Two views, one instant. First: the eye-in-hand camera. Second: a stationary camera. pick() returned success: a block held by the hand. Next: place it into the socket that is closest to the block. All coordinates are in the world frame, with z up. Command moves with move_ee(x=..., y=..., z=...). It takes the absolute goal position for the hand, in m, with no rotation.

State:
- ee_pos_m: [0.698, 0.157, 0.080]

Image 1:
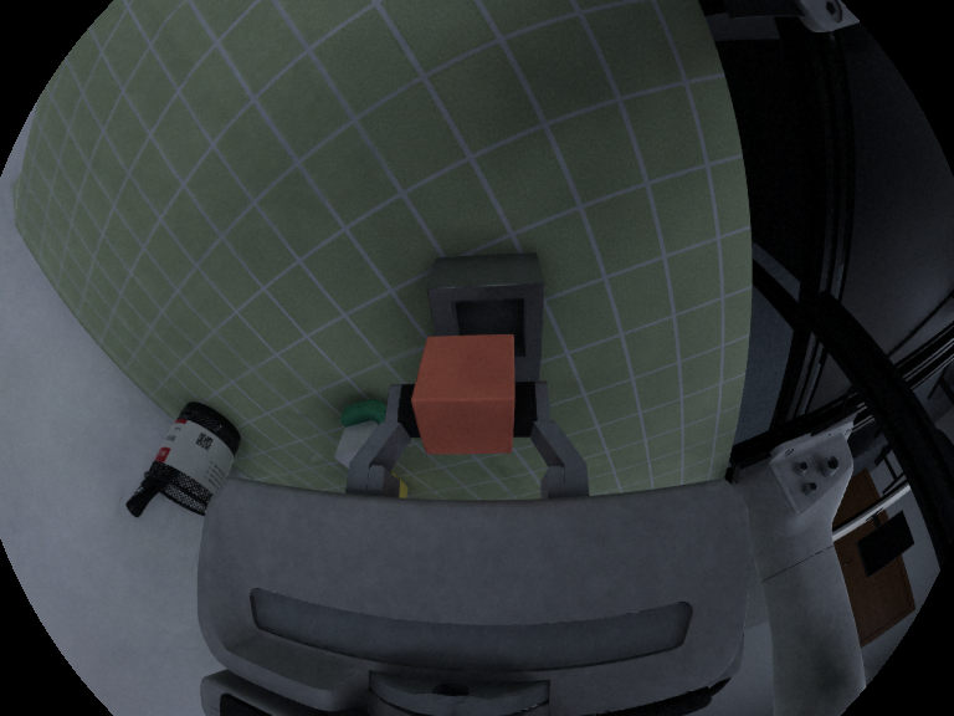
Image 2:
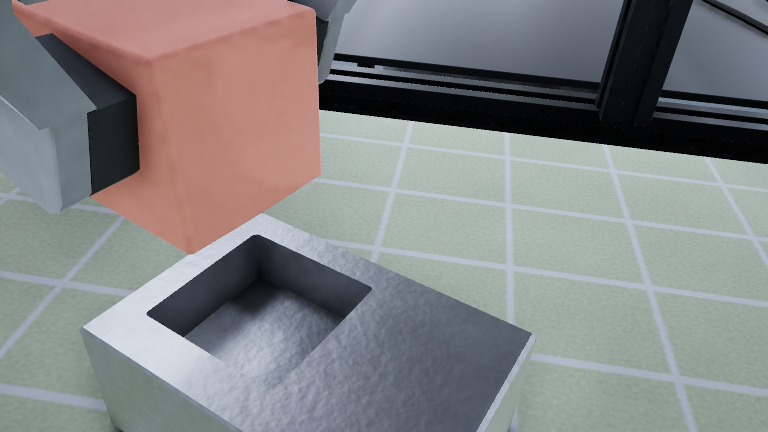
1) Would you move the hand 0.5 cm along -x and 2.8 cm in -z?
move_ee(x=0.693, y=0.157, z=0.052)
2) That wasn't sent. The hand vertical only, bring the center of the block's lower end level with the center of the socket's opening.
move_ee(x=0.698, y=0.157, z=0.046)
